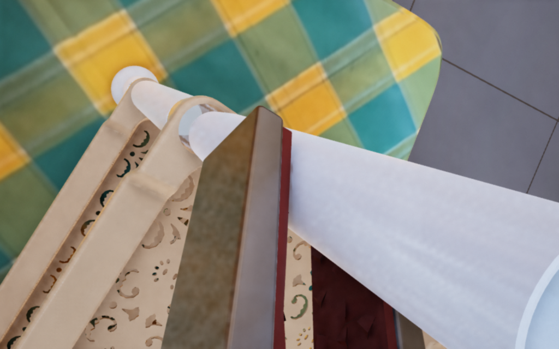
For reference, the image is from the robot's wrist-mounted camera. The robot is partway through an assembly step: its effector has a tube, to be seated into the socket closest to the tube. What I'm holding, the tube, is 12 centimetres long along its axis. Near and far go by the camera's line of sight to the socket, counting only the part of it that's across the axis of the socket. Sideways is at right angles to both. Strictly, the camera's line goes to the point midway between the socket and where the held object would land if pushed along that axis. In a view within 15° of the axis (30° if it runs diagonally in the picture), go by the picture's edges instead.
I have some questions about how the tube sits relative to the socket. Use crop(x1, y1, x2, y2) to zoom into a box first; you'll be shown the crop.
crop(170, 80, 280, 190)
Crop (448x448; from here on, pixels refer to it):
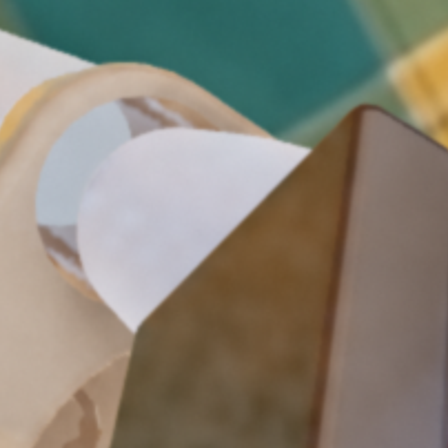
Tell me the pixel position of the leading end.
(176, 229)
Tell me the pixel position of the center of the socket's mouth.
(142, 204)
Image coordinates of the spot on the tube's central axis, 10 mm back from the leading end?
(213, 248)
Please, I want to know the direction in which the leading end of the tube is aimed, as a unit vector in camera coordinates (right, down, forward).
[-0.39, -0.20, 0.90]
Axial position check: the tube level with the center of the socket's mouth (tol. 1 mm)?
No
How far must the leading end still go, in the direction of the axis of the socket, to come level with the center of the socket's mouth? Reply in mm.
4 mm
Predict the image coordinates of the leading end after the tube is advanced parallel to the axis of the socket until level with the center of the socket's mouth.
(161, 220)
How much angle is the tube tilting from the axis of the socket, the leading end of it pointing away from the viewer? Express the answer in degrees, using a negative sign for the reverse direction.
1
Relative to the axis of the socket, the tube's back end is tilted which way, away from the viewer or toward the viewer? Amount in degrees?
Toward, 1°
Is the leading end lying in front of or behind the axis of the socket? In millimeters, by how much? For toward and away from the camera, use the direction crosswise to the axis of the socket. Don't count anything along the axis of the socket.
Behind, 2 mm
